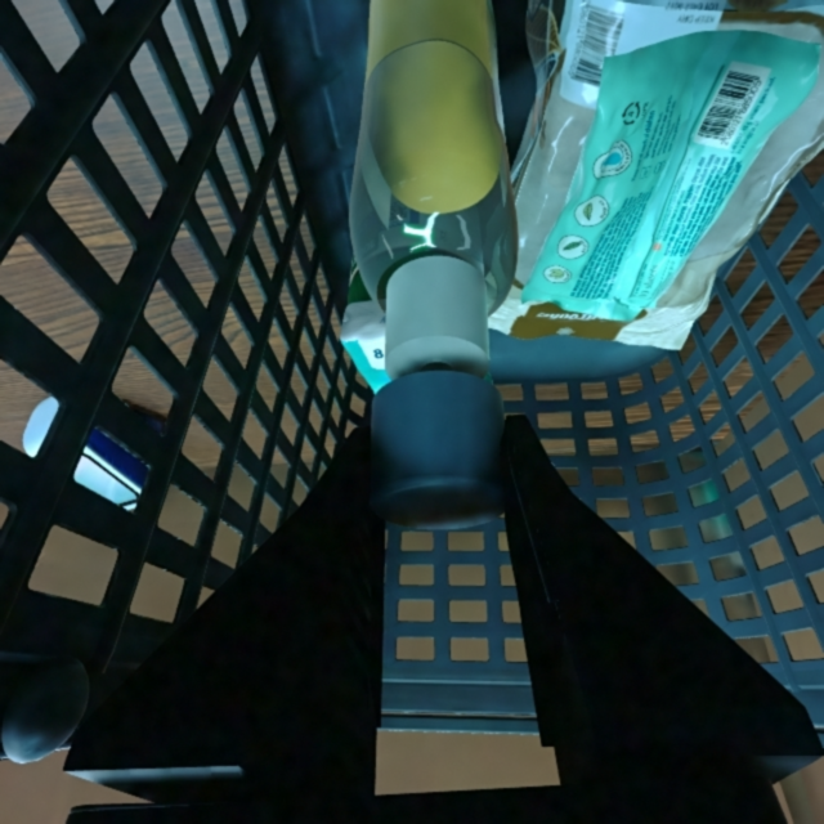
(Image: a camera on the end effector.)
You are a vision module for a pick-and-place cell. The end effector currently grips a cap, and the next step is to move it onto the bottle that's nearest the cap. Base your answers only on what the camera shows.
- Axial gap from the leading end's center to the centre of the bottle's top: 8.6 mm
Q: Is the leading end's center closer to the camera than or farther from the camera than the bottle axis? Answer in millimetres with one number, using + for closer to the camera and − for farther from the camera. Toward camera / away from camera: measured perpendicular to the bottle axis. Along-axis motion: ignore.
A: -3.2
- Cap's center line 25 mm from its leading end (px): (439, 504)
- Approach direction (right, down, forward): [0.02, -0.88, 0.48]
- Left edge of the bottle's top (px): (384, 371)
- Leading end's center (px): (437, 407)
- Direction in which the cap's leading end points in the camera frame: [0.00, -0.87, 0.50]
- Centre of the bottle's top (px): (437, 371)
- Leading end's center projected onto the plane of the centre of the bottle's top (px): (437, 378)
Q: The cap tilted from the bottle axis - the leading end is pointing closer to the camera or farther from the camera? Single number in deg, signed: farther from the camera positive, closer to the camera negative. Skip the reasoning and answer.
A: 1
